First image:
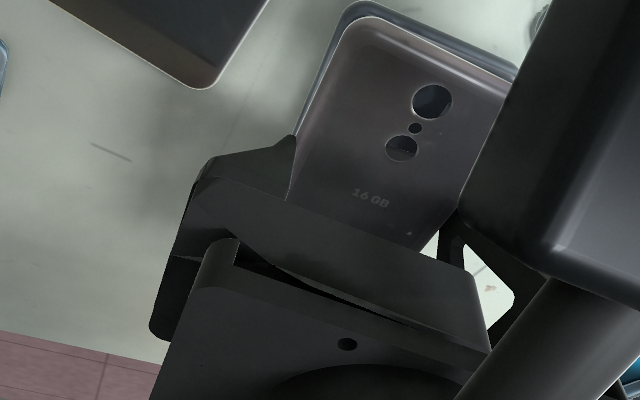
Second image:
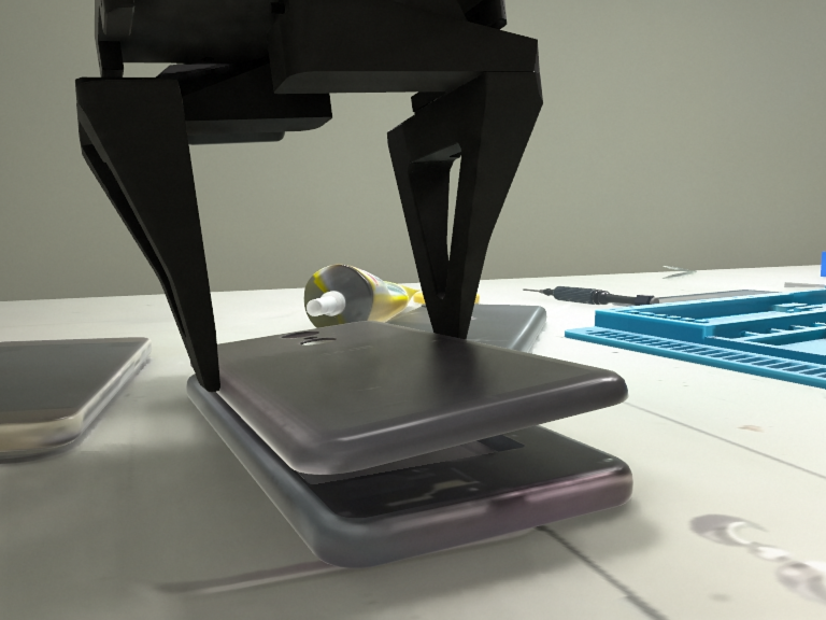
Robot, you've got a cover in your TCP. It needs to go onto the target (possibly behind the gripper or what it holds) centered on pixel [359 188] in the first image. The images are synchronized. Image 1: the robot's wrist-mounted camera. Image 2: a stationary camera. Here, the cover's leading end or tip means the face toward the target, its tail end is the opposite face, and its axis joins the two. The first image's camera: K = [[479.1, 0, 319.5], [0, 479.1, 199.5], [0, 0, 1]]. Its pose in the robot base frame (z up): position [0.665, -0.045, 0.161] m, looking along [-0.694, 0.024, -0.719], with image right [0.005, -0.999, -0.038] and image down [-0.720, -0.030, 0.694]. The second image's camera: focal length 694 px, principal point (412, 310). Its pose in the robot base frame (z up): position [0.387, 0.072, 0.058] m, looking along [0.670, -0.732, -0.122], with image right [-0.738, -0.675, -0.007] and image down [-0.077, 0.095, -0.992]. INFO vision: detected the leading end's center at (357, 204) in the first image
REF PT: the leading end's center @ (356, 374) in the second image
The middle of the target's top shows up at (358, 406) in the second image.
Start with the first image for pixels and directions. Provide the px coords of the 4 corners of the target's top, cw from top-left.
(350, 3), (535, 77), (363, 296), (239, 264)
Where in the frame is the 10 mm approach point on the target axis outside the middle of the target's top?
(359, 205)
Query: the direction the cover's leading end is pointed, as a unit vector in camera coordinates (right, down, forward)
[0.10, -0.64, 0.76]
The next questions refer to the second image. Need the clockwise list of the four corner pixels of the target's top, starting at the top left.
(184, 371), (369, 353), (647, 464), (329, 534)
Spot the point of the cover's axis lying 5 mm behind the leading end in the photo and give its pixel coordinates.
(354, 356)
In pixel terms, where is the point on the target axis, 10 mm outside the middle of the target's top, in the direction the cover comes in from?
(357, 370)
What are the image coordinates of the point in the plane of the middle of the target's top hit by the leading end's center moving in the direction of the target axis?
(357, 407)
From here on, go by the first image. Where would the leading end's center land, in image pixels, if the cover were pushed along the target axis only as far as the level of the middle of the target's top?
(357, 189)
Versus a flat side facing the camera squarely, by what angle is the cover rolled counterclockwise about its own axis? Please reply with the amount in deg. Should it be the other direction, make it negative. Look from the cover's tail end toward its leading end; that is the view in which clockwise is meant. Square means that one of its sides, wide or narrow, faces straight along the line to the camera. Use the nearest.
-23
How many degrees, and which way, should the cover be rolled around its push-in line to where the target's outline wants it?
2° counterclockwise.
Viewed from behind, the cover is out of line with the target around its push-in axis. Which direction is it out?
Clockwise
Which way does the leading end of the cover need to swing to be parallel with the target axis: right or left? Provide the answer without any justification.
left
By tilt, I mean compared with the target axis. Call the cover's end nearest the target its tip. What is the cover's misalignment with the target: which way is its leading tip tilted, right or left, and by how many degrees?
Right, 3 degrees
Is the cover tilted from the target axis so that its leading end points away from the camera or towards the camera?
away
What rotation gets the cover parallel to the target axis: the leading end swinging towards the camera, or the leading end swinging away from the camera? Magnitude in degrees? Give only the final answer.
towards, 4 degrees
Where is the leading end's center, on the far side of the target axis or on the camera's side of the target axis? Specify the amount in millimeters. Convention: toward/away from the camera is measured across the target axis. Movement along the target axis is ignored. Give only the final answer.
far side, 0.4 mm
